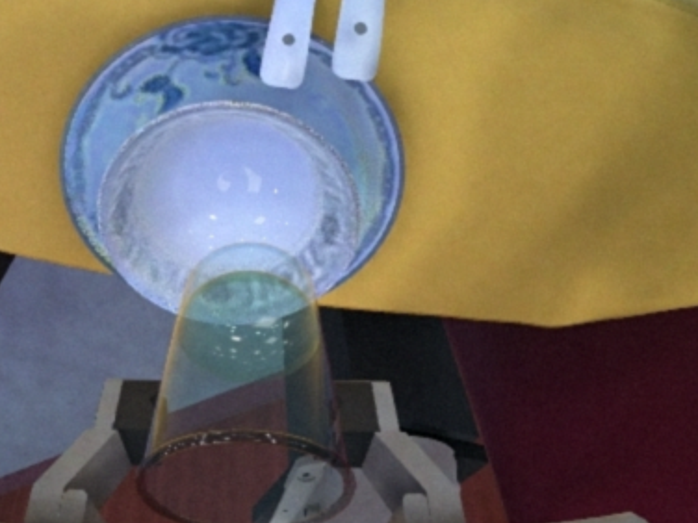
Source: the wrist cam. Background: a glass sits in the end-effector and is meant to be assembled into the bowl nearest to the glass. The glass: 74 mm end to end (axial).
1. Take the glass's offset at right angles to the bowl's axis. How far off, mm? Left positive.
-9.1 mm
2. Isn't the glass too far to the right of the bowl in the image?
Yes
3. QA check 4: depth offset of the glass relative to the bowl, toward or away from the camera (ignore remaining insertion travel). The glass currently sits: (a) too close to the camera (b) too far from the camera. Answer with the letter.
a
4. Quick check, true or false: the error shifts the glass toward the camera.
True
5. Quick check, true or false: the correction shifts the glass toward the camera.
False
